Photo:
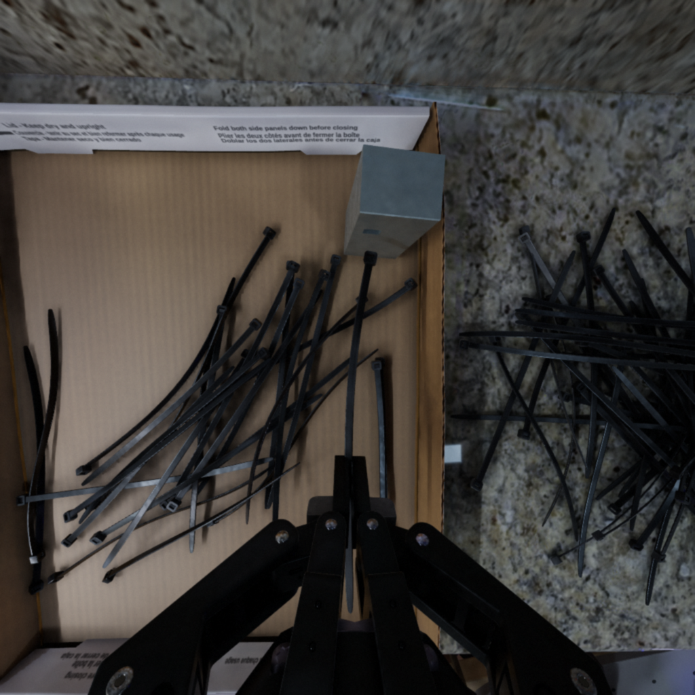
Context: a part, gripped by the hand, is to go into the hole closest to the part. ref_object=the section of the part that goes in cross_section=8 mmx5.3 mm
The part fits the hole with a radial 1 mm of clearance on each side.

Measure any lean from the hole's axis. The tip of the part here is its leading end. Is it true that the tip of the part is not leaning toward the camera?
Yes
